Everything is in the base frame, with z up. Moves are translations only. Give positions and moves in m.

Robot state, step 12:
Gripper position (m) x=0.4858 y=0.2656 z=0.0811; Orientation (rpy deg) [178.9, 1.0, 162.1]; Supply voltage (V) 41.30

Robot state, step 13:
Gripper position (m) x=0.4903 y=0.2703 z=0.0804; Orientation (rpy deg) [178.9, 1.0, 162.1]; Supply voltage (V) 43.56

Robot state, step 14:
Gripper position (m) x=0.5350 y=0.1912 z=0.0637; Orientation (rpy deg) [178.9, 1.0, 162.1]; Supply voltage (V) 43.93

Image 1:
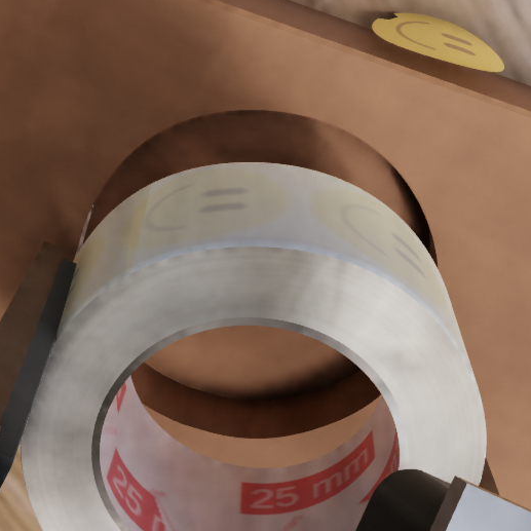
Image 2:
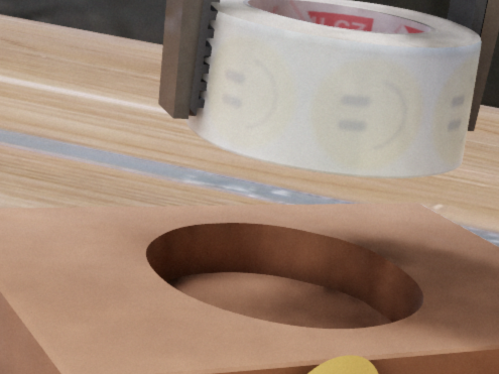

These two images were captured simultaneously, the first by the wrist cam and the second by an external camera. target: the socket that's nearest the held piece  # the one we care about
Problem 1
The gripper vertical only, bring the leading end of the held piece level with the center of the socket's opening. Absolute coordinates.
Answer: x=0.5350 y=0.1912 z=0.0282
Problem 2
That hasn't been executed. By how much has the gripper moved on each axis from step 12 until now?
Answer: x=0.0492 y=-0.0744 z=-0.0174
